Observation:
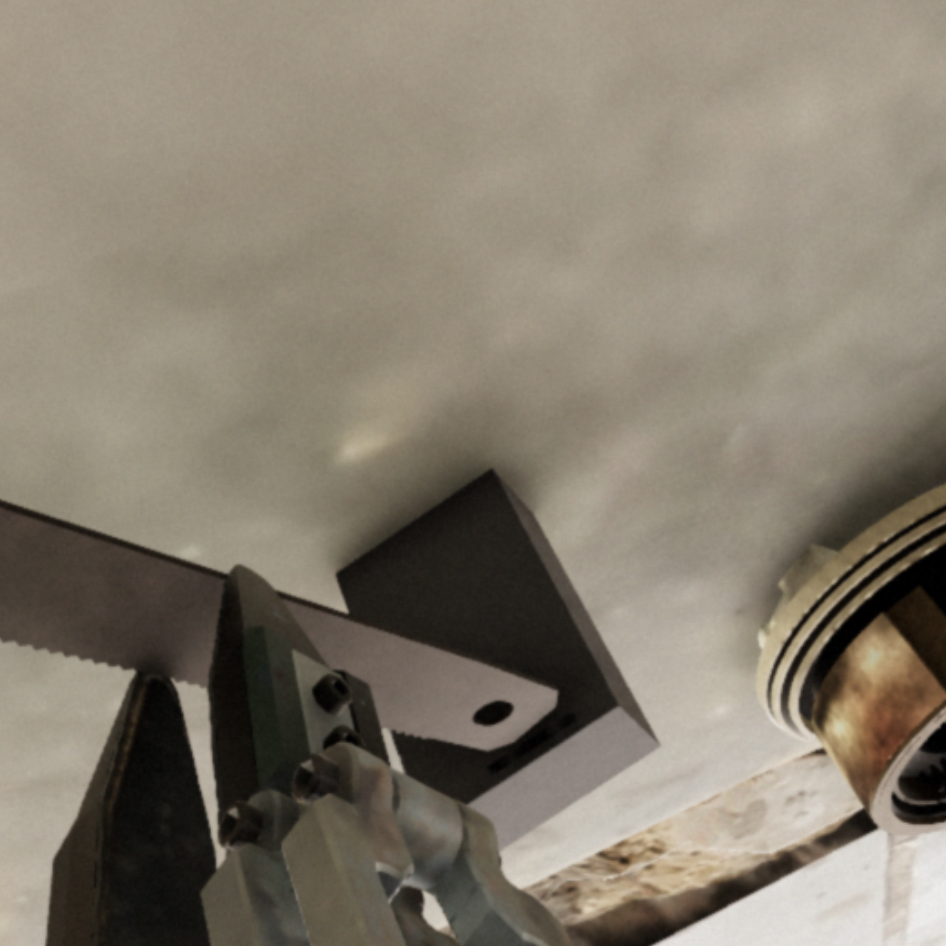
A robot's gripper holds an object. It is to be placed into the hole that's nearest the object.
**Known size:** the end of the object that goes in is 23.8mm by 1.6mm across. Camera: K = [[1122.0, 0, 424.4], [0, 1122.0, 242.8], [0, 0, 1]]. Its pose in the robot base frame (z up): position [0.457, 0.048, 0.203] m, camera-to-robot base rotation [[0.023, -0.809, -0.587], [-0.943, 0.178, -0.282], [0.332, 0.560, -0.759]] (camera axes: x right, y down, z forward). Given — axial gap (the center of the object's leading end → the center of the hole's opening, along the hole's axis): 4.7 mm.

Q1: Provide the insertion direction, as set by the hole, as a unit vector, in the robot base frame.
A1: [-0.86, -0.51, 0.00]
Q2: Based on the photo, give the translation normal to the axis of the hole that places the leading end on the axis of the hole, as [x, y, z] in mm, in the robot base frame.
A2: [-1.8, 3.1, 2.0]
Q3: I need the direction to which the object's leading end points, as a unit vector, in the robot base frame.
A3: [-0.73, -0.69, -0.06]
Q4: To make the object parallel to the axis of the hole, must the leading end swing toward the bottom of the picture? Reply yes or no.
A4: Yes
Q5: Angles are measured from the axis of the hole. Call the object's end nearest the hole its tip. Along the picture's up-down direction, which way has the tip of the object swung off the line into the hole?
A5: Upward
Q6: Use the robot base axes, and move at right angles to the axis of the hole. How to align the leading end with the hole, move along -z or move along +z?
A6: +z
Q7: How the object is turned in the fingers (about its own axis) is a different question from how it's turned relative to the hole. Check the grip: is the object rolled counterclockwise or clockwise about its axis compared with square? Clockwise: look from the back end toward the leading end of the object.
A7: Clockwise
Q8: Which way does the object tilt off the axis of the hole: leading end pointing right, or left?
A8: Right
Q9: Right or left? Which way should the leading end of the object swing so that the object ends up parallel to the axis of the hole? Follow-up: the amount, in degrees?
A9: Left, 10°
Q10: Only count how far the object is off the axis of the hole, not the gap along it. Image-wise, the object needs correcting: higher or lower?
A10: Lower
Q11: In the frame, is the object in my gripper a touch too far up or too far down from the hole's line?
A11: up
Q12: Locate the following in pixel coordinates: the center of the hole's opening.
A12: (531, 743)
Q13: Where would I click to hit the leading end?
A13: (533, 721)
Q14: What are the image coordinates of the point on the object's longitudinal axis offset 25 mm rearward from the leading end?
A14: (471, 704)
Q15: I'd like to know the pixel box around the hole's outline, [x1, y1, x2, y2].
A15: [487, 710, 577, 776]
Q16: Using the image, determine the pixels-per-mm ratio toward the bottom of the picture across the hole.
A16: 4.4
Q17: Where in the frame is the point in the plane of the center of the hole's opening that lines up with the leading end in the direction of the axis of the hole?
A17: (540, 728)
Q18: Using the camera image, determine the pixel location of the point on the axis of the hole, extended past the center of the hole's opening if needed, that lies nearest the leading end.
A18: (523, 737)
